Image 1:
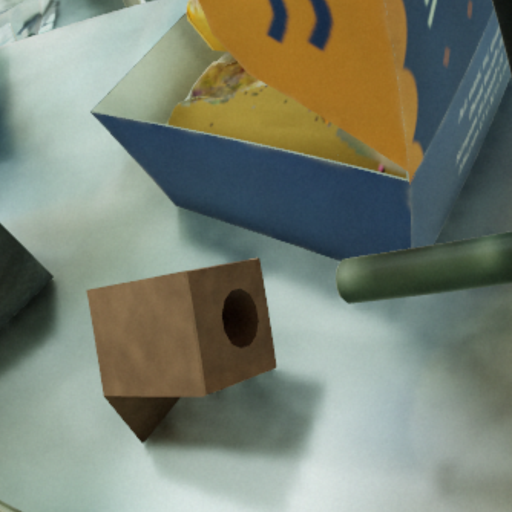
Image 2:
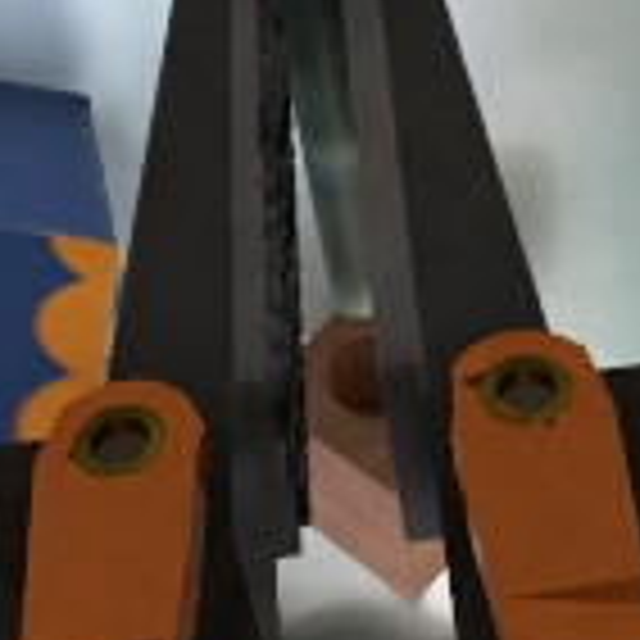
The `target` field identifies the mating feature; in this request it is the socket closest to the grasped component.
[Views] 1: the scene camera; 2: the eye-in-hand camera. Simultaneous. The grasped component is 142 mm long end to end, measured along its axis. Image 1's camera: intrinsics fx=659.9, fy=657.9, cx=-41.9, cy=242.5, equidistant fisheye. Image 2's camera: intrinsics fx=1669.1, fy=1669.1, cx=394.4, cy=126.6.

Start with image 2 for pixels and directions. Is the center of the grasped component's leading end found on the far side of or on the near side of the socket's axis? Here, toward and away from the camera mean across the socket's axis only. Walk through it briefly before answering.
Image 2: leading end at x=363, y=296, socket at x=372, y=375
Image 1: leading end at x=342, y=281, socket at x=240, y=318
Let g be the gap along the axis, d the offset away from image 2's camera, and s the offset to the right in image 2
s ≈ 0.2 mm
In image 2 it looks 9.6 mm out along the axis: 0.53 g + 0.85 d = 9.6
In image 1 it looks 20.0 mm out along the axis: 0.79 g + 0.48 d - 0.37 s = 20.0
Solving: g = 29.9 mm, d = -7.3 mm
Answer: Near side

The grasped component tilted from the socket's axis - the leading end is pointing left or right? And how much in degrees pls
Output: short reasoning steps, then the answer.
Leading end at x=363, y=296
30 mm back along its center line: x=335, y=126
If it were straight, that would be at x=342, y=140
The difference has a component of 5.7 px left
At about 9.17 px/mm, that's 5.7 / 9.17 = 0.6 mm
Its tail end leans asin(0.6 / 30) = 1° that way, so its leading end points right
Answer: Right, 1°

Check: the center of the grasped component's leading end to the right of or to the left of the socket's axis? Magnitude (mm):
Right, 0.2 mm

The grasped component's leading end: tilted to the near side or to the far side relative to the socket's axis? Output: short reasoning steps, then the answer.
If it were straight, the grasped component would be seen about 35° from end-on
It's seen about 39° from end-on
Its tail end leans 39 - 35 = 4° to the far side, so its leading end points to the near side
Answer: Near side
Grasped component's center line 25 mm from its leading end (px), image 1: x=470, y=263
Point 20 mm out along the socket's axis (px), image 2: x=361, y=293
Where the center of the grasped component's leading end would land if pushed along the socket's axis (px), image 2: x=380, y=419
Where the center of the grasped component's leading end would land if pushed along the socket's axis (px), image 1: x=222, y=300
